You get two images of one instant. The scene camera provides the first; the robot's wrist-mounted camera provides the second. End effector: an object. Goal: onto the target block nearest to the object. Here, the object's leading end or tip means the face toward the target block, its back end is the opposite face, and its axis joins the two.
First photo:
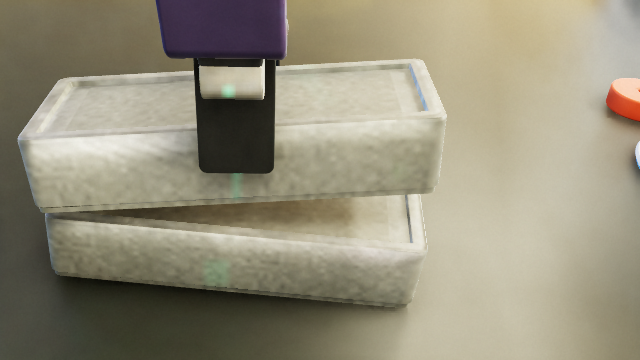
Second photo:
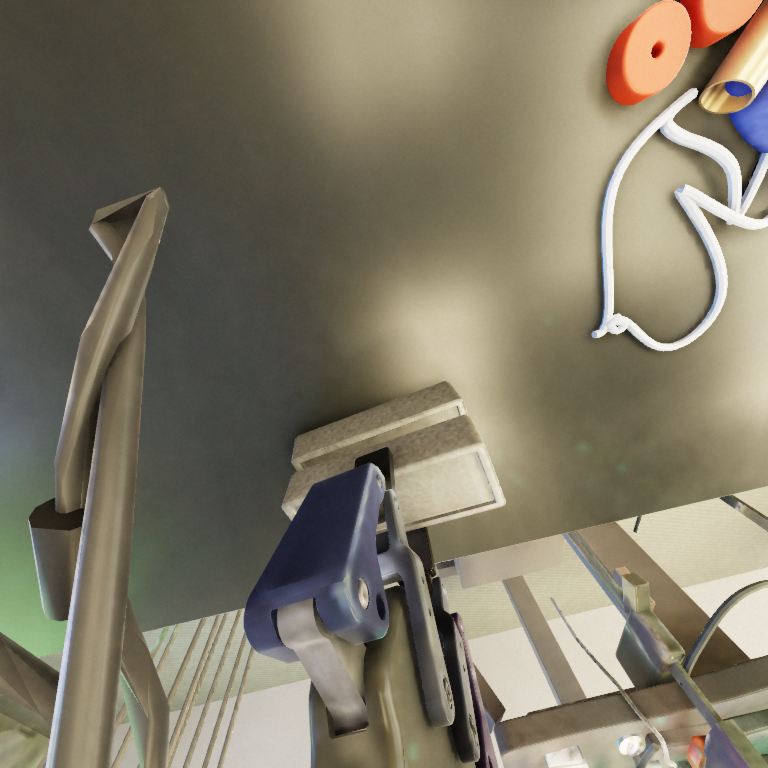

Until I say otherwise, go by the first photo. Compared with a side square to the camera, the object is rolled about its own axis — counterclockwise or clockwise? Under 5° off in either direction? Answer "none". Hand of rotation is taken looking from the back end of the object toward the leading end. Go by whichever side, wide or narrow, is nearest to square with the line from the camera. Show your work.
Across its leading end, its midline runs from (60, 180) to (424, 160)
Square to the camera, that would run from (55, 191) to (420, 150)
So it's rolled about 7° clockwise
=> clockwise
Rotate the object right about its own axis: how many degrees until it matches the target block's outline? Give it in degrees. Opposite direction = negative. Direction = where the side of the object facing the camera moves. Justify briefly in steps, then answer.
Across its leading end, its midline runs from (60, 180) to (424, 160)
Matched to the target block, that would run from (64, 174) to (426, 166)
So it's rolled about 4° right
=> -4
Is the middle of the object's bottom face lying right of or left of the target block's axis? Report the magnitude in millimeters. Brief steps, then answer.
Leading end at (242, 170), target block at (245, 193)
Gap along the axis ≈ 11.2 mm
Pushed straight on, it lands at (241, 197)
Its miss has a component of 3.4 px left
Scale that way ≈ 2.88 px/mm
Offset = 3.4 / 2.88 = 1.2 mm
=> left, 1.2 mm
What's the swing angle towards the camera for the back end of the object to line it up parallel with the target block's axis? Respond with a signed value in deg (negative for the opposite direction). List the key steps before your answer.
If it were straight, the object would be seen about 57° from end-on
It's seen about 61° from end-on
Its back end leans 61 - 57 = 4° away from the camera, so its leading end points towards the camera
=> +4
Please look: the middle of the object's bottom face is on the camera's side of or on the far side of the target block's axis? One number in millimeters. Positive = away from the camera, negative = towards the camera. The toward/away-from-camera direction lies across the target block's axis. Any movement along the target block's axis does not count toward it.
-2.6
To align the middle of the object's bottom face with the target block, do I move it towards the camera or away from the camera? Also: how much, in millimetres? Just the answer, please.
away, 2.6 mm
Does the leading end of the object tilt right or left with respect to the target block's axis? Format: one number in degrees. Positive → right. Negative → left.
+8
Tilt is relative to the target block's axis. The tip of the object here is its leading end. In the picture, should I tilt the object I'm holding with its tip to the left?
Yes
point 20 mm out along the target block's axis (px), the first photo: (247, 144)
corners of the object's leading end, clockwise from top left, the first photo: (77, 148), (414, 130), (436, 195), (40, 217)
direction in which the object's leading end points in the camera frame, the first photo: [0.05, 0.86, 0.50]
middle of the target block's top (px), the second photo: (386, 456)
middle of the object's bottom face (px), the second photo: (388, 470)
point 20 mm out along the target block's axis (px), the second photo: (390, 475)
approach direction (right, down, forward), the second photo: [-0.10, -0.41, 0.91]
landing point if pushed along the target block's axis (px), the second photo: (386, 459)
